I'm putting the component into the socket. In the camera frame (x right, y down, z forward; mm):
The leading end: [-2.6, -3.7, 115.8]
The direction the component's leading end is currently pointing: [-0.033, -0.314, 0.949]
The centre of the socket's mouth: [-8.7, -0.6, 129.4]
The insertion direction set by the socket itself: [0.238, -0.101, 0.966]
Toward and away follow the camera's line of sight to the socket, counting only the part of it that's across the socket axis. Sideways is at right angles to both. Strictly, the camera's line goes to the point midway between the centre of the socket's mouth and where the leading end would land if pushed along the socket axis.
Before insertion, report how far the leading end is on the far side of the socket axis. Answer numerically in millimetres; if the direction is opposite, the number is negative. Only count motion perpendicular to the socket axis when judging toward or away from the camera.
-10.0

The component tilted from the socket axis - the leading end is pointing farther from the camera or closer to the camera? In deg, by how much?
farther, 11°

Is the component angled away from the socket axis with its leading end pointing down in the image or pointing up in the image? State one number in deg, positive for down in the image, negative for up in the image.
-16

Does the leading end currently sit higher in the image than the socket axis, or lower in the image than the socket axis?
higher
